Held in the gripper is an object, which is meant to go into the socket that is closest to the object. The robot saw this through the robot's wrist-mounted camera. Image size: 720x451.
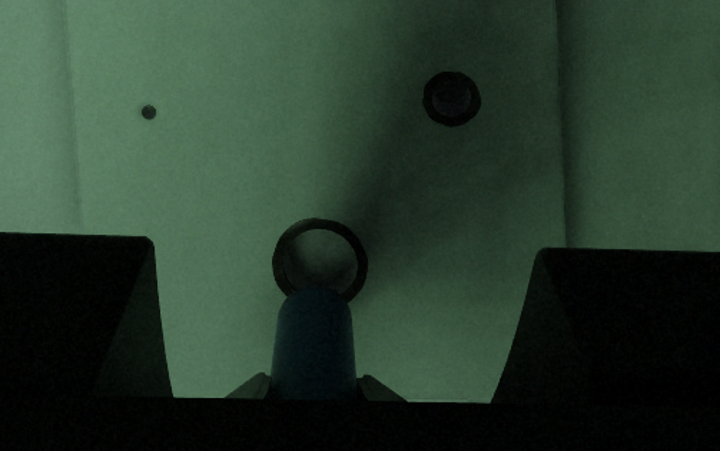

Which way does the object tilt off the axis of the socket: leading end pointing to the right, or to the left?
left
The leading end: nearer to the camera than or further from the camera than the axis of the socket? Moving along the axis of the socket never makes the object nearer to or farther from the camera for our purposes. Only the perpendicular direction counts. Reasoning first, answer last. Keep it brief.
Leading end at [314, 322], socket at [320, 265]
Gap along the axis ≈ 12.5 mm
Pushed straight in, it lands at [320, 288]
Its miss has a component of 22.5 px further from the camera
Scale that way ≈ 4.21 px/mm
Offset = 22.5 / 4.21 = 5.3 mm
Answer: further
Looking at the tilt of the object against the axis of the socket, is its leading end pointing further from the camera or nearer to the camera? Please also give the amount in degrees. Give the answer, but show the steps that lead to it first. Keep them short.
Leading end at [314, 322]
20 mm back along its center line: [313, 376]
If it were straight, that would be at [303, 390]
The difference has a component of 14.5 px nearer to the camera
At about 5.09 px/mm, that's 14.5 / 5.09 = 2.8 mm
Its rear end leans asin(2.8 / 20) = 8° that way, so its leading end points further from the camera
Answer: further, 8 degrees
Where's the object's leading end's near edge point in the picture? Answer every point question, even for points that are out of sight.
[320, 284]
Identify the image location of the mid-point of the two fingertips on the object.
[308, 396]
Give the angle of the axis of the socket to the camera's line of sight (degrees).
30 degrees
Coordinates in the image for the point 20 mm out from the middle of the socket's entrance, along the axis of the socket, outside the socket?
[310, 320]
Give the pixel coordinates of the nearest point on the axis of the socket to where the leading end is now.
[314, 298]
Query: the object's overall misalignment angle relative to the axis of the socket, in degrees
9 degrees
